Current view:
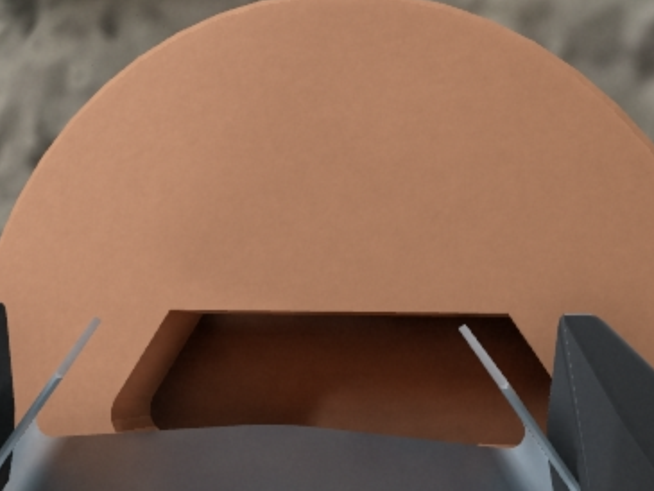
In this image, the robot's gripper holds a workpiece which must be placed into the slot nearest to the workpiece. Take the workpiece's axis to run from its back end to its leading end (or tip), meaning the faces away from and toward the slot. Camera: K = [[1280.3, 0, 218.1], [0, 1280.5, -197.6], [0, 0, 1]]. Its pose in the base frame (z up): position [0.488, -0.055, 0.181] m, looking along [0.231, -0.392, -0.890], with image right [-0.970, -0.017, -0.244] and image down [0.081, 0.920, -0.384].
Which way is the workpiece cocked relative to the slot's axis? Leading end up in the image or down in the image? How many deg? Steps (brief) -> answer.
Leading end at (278, 385)
20 mm back along its center line: (279, 447)
If it were straight, that would be at (227, 390)
The difference has a component of 57.4 px down in the image
At about 14.15 px/mm, that's 57.4 / 14.15 = 4.1 mm
Its back end leans asin(4.1 / 20) = 12° that way, so its leading end points up in the image
Answer: up, 12°
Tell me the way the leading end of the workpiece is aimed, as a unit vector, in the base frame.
[0.20, -0.20, -0.96]
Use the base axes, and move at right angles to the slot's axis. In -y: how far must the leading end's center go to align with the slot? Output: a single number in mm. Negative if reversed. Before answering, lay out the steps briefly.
Move right ≈ 2.8 mm, along [-1.00, -0.02, 0.00]
Move down in the image ≈ -0.4 mm, along [-0.02, 1.00, 0.00]
y: 2.8 × -0.02 + -0.4 × 1.0 = -0.5 mm
Answer: 0.5
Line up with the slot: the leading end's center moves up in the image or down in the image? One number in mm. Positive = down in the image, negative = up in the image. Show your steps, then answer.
Leading end at (278, 385), slot at (334, 378)
Gap along the axis ≈ 14.8 mm
Pushed straight in, it lands at (307, 382)
Its miss has a component of 3.9 px down in the image
Scale that way ≈ 10.65 px/mm
Offset = 3.9 / 10.65 = 0.4 mm
Answer: -0.4
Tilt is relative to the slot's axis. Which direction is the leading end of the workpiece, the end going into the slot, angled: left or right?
left
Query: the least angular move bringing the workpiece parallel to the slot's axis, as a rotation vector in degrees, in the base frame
[12, 12, 0]
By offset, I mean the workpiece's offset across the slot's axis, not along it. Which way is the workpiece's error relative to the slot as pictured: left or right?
Left
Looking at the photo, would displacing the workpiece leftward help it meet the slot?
No
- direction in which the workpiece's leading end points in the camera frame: [0.04, 0.20, 0.98]
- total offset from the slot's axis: 2.9 mm
